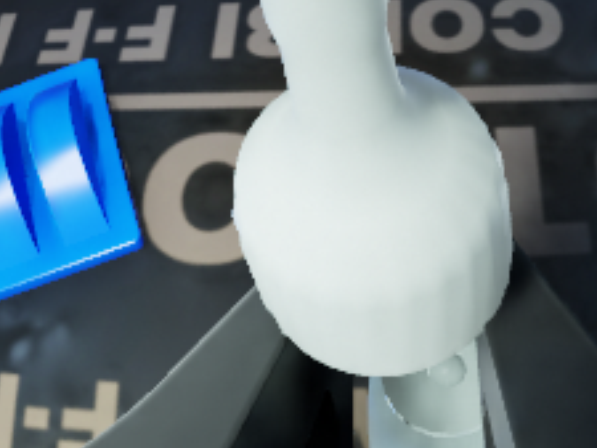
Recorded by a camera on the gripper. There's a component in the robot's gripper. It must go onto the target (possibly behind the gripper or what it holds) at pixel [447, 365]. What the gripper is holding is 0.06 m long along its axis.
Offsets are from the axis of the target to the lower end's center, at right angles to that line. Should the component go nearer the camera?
Yes

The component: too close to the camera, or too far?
Too far

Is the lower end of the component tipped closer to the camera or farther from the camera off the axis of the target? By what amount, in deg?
5° closer

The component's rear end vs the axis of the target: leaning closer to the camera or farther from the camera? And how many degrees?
5° farther

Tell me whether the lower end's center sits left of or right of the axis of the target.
left

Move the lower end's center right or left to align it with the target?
right

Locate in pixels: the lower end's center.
(384, 259)

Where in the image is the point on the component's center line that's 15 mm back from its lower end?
(356, 138)

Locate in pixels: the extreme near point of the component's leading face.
(385, 379)

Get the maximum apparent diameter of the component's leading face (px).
252

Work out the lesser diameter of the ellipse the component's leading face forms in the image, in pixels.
223

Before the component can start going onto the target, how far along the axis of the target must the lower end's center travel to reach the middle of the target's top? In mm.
Can't tell exactly when looking along the axis: about 21 to 32 mm. A look from the side would help.

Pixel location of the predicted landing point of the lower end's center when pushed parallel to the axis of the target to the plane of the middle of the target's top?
(398, 356)

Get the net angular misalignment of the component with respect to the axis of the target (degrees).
6
